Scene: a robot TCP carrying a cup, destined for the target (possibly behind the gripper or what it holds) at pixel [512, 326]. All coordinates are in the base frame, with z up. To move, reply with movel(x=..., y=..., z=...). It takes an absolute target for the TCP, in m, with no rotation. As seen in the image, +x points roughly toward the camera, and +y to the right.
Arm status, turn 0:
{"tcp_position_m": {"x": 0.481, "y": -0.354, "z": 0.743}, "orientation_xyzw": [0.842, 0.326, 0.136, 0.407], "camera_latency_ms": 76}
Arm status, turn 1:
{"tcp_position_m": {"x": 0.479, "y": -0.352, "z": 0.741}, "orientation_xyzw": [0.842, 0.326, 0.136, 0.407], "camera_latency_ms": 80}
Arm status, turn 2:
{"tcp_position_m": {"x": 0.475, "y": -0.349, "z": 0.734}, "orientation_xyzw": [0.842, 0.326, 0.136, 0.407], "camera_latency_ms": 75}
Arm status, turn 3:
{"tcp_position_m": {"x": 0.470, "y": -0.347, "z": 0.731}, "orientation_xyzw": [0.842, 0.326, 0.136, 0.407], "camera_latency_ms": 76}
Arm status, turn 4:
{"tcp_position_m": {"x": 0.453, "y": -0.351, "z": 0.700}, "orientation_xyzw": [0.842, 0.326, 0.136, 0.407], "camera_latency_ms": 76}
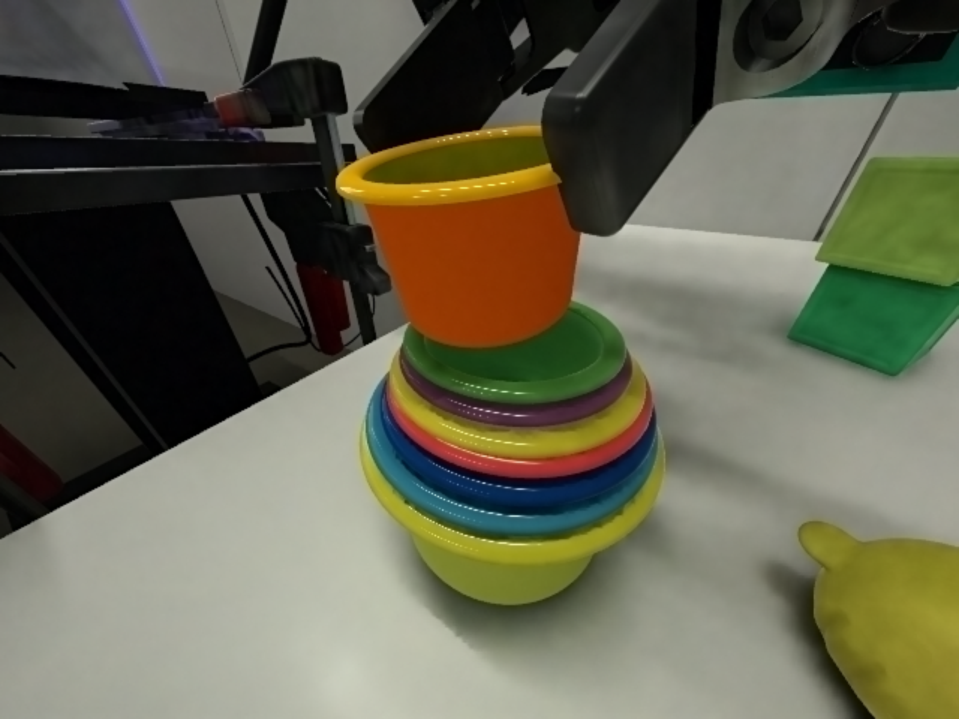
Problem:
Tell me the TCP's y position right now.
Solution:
-0.351 m

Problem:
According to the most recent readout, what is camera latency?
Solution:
76 ms

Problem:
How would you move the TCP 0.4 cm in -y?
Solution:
movel(x=0.453, y=-0.355, z=0.700)

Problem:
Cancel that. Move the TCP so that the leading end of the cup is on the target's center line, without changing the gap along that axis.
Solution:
movel(x=0.458, y=-0.345, z=0.700)

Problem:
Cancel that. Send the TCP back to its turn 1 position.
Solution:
movel(x=0.479, y=-0.352, z=0.741)
